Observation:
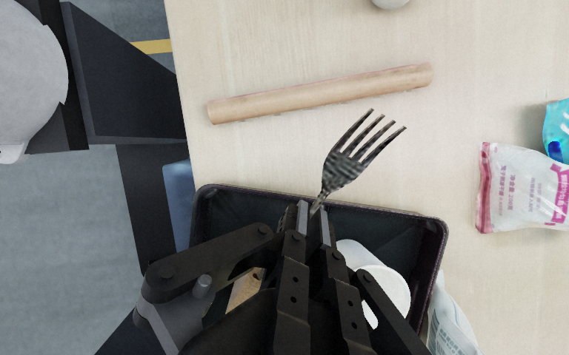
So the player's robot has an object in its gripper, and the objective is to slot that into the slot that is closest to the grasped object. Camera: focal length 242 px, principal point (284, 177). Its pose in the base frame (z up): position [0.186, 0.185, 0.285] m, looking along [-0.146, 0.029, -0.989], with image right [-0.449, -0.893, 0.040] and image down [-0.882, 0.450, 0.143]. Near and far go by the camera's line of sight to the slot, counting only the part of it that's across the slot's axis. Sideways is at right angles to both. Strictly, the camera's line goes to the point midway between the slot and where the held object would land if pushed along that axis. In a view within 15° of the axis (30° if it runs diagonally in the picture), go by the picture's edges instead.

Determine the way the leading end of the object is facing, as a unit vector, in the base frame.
[-0.52, 0.72, -0.46]
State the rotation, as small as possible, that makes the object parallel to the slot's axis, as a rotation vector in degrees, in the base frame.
[0, 1, 1]
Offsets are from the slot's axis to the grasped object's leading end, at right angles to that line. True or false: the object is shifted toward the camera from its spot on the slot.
True
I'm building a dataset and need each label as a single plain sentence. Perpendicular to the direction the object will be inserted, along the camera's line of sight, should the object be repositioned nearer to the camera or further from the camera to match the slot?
It should be repositioned further from the camera.
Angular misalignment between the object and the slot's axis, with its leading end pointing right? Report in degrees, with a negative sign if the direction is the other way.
-2
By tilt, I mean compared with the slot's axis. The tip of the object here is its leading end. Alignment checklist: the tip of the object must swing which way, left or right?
right
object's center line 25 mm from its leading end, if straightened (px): (270, 264)
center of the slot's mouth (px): (258, 277)
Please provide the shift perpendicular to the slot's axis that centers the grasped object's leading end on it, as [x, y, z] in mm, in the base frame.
[1.5, -0.2, -2.1]
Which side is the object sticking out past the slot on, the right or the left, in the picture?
right
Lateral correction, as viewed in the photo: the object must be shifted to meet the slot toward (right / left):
Left
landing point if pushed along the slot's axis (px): (259, 280)
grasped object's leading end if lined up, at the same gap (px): (259, 276)
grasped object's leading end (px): (259, 279)
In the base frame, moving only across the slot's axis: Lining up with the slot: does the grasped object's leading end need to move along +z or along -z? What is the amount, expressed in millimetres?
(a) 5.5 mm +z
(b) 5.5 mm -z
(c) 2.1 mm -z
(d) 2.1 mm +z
c
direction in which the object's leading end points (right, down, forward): [-0.43, 0.72, 0.55]
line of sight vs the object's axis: 35°
